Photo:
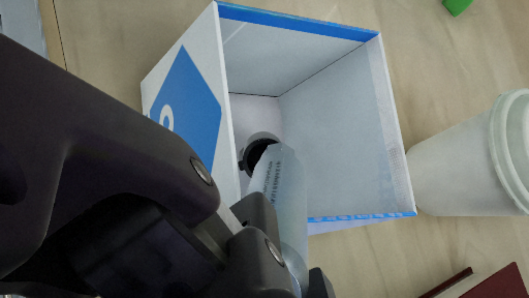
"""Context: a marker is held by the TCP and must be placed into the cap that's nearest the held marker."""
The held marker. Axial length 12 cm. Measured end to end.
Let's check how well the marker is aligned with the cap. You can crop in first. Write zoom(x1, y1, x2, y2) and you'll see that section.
zoom(210, 110, 320, 220)
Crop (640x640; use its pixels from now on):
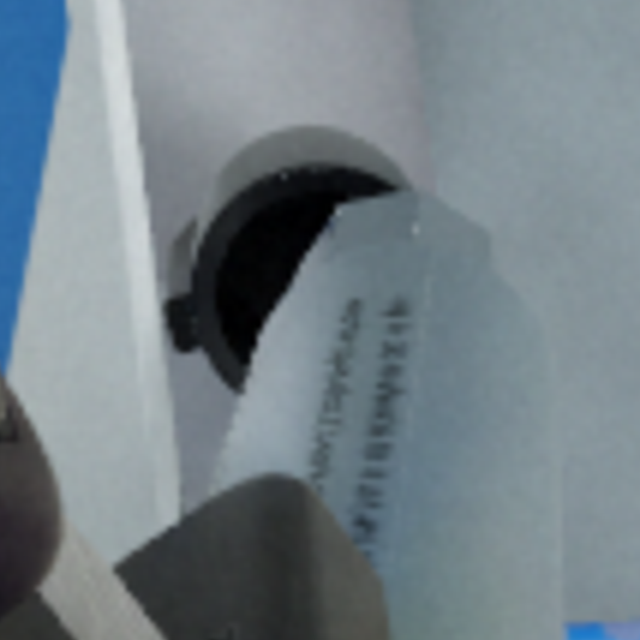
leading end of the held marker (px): (401, 290)
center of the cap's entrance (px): (320, 295)
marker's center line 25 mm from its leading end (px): (385, 381)
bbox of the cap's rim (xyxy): [215, 191, 425, 397]
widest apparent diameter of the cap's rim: 211 px
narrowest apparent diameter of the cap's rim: 205 px
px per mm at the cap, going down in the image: 11.7
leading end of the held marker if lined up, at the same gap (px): (329, 342)
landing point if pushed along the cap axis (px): (387, 247)
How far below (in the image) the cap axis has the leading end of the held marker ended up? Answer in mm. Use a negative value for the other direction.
-4
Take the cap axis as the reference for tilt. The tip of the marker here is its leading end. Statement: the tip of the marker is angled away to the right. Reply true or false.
true
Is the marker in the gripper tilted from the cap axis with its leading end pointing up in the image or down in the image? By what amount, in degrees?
5° up
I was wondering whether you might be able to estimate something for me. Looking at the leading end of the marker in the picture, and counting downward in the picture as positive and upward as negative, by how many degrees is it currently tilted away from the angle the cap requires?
-5°
